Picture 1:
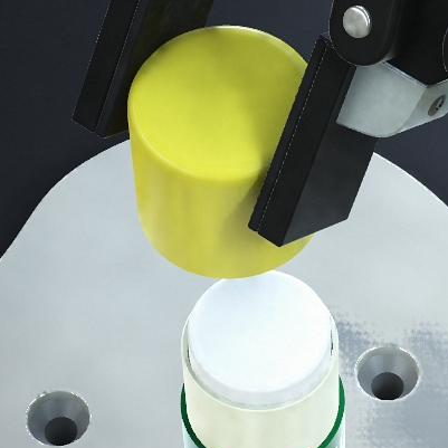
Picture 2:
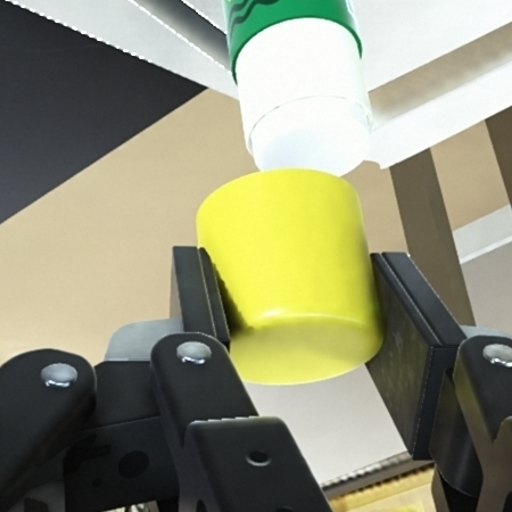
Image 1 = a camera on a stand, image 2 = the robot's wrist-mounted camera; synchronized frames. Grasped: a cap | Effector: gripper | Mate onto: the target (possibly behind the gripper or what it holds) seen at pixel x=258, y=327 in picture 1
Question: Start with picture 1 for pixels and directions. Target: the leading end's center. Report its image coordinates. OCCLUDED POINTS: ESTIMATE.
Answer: (230, 201)
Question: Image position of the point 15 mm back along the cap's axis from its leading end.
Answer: (227, 149)
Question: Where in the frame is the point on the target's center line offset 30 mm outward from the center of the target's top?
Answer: (254, 232)
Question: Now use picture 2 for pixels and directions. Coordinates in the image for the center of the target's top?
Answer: (312, 154)
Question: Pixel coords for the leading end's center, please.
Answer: (277, 214)
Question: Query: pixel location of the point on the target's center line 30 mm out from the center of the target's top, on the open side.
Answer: (335, 278)
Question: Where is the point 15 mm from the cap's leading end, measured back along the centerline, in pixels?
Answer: (286, 282)
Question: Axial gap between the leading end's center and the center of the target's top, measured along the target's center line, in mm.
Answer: 19.6 mm
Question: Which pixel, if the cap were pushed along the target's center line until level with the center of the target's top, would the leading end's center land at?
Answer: (265, 133)
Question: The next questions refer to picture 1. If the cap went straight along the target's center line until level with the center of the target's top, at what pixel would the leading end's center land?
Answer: (234, 263)
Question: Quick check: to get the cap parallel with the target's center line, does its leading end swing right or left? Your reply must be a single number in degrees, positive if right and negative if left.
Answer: -0.2
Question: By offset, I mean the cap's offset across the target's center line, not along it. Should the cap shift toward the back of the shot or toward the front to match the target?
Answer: Toward the front
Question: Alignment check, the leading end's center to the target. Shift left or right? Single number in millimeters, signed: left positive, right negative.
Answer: -3.5
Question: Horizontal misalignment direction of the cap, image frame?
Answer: left
